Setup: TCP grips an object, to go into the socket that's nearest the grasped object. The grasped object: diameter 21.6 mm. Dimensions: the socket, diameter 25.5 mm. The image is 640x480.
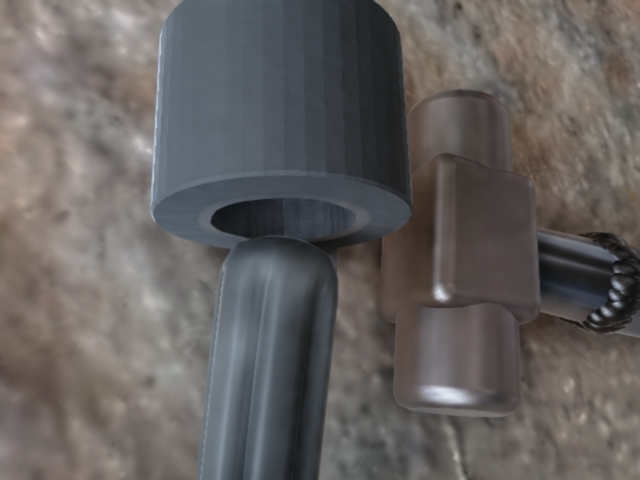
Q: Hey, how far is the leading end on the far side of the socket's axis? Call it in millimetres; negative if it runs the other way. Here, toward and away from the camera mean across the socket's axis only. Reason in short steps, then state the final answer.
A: Leading end at (283, 243), socket at (283, 221)
Gap along the axis ≈ 2.7 mm
Pushed straight in, it lands at (283, 229)
Its miss has a component of 7.4 px further from the camera
Scale that way ≈ 1.58 px/mm
Offset = 7.4 / 1.58 = 4.7 mm
Answer: 4.7

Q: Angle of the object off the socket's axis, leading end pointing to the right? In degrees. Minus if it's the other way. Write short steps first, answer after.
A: Leading end at (283, 243)
30 mm back along its center line: (264, 415)
If it were straight, that would be at (284, 415)
The difference has a component of 20.1 px to the left
At about 5.97 px/mm, that's 20.1 / 5.97 = 3.4 mm
Its tail end leans asin(3.4 / 30) = 7° that way, so its leading end points to the right
Answer: 7

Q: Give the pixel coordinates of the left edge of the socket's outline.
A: (210, 222)
